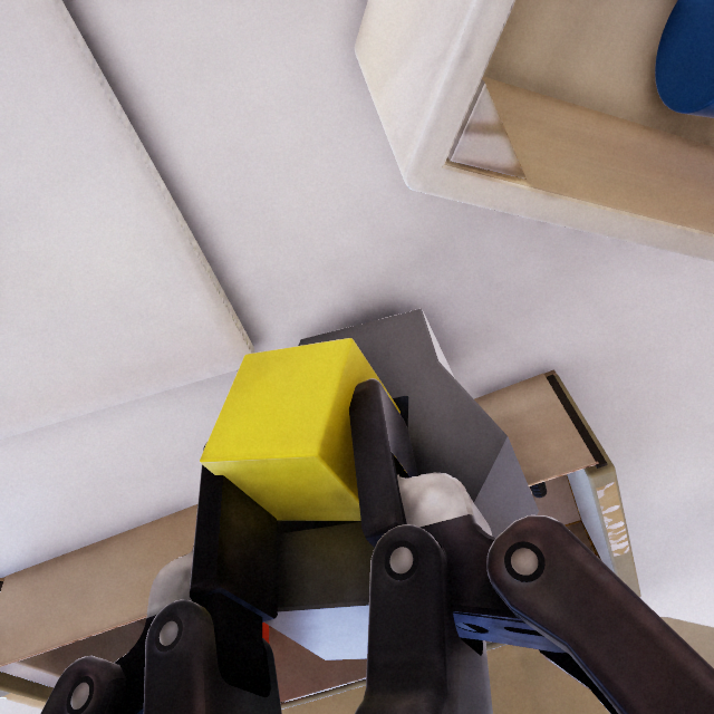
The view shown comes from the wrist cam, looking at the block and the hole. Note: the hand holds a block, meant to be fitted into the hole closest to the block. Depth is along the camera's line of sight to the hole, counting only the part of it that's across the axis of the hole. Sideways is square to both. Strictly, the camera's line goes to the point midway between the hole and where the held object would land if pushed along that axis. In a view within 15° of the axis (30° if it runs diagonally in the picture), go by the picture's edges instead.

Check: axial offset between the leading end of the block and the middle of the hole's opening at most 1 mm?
Yes
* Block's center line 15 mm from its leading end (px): (308, 433)
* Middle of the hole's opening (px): (344, 461)
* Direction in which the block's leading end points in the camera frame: [0.42, 0.62, 0.66]
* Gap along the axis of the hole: 1.0 mm
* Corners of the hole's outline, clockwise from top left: (295, 418), (408, 395), (407, 517), (276, 533)
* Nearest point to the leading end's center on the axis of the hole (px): (343, 460)
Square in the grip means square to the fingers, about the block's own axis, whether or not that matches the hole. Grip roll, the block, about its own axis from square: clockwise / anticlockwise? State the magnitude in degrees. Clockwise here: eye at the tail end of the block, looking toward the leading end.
21° clockwise
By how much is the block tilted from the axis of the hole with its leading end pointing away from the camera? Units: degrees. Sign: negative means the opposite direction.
-1
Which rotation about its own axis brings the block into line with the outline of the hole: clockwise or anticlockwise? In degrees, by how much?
9° anticlockwise
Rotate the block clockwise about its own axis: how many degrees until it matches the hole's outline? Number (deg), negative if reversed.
-9
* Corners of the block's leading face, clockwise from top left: (303, 417), (401, 411), (378, 524), (269, 521)
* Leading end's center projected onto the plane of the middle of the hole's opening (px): (338, 467)
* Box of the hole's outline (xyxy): [276, 395, 408, 533]
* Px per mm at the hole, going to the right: 4.0
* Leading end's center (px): (336, 465)
